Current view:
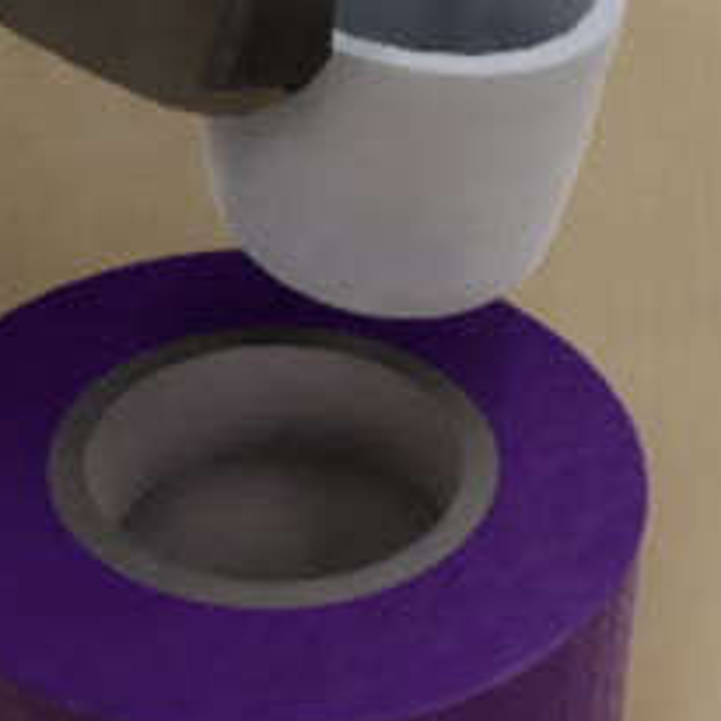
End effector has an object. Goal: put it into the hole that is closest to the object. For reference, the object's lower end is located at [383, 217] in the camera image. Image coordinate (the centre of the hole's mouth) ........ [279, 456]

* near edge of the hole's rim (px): [281, 583]
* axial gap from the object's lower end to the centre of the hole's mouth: 15.5 mm
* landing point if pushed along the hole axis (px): [387, 380]
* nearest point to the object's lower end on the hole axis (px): [266, 290]
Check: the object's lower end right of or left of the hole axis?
right
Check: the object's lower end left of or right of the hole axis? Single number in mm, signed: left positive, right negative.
-8.7
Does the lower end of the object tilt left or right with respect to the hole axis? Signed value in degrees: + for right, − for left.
-5.6
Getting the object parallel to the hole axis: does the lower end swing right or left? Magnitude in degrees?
right, 5.6°
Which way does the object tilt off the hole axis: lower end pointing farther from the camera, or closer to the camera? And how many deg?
farther, 4.9°
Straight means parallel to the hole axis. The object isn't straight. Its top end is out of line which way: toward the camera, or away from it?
toward
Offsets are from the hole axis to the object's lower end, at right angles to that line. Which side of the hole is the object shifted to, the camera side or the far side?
The far side, 9.6 mm.
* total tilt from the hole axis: 7.4°
